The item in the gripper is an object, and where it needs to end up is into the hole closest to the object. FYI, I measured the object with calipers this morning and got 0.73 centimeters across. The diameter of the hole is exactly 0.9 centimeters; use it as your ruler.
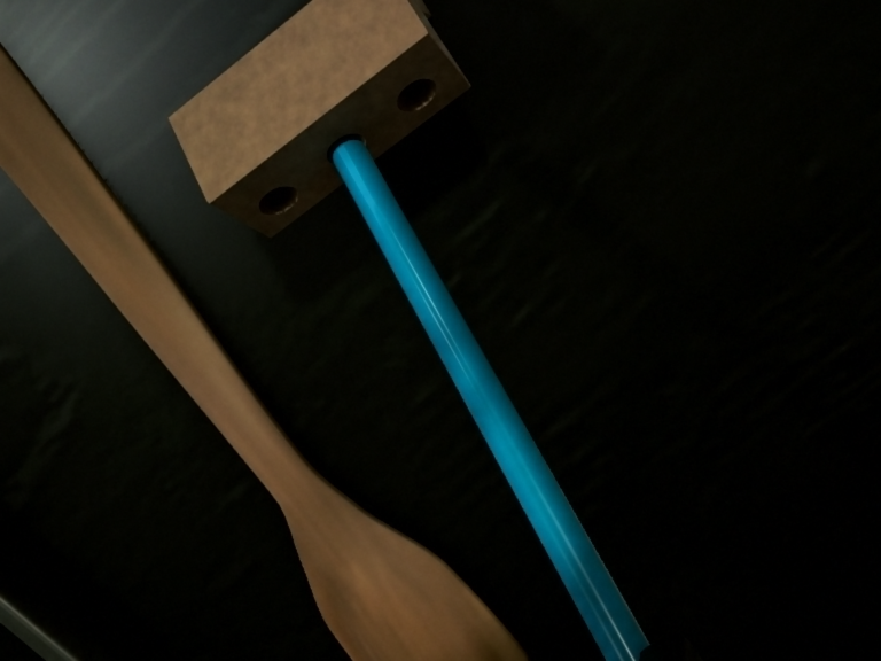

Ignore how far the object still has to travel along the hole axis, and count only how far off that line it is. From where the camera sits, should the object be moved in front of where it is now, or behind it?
behind
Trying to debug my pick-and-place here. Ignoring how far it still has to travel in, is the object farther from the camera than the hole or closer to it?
Closer
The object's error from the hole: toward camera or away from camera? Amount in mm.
Toward camera, 2.7 mm.
